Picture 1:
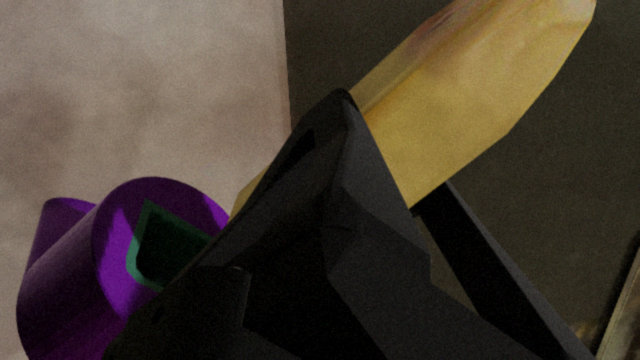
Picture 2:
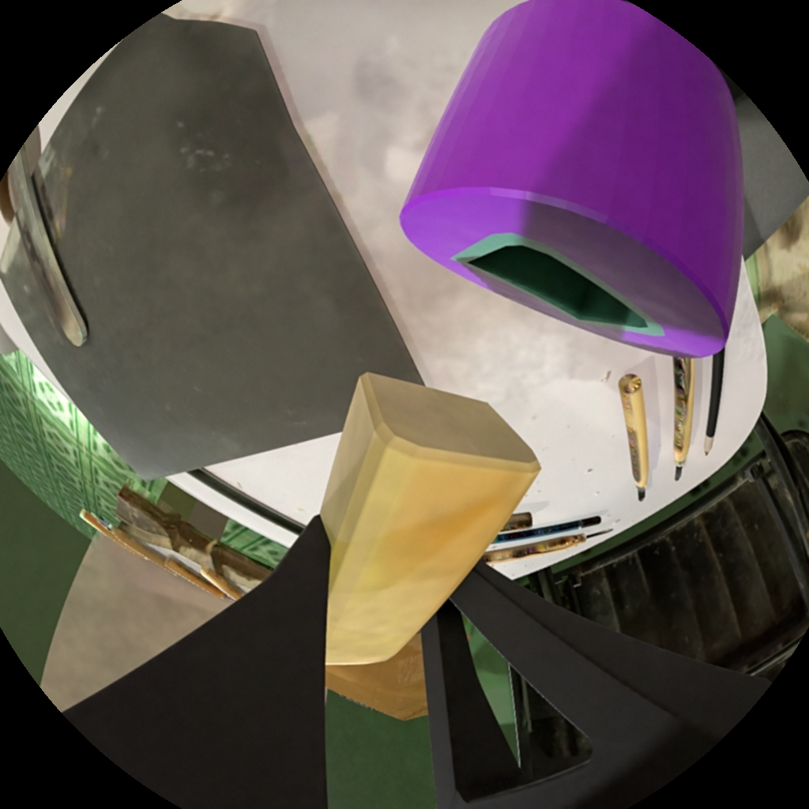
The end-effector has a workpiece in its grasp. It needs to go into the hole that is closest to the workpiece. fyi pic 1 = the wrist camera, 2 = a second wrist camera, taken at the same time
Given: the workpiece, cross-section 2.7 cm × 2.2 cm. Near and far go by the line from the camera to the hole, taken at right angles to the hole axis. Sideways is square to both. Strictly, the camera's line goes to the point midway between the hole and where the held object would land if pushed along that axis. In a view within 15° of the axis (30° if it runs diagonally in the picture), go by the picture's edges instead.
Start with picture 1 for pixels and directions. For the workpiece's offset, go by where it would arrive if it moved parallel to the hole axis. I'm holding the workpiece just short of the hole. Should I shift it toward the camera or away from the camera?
I should shift it toward the camera.
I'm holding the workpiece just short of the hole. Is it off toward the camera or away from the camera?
It's off away from the camera.
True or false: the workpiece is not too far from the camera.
False
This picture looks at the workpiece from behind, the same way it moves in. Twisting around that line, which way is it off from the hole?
Clockwise.
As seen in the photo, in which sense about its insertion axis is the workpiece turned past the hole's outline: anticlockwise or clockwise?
clockwise
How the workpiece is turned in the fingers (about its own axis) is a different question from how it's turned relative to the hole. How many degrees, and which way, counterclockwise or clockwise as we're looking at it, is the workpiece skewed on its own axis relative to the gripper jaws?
8 degrees clockwise
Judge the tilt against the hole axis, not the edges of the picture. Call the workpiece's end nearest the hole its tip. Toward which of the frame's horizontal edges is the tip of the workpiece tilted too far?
Toward the bottom edge
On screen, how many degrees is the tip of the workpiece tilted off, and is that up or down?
5°, down
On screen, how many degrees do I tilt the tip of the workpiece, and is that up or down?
5°, up
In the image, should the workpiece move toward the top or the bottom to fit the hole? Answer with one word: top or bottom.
top
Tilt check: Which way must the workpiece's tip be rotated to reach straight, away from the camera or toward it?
The tip must be rotated 6° away from the camera.
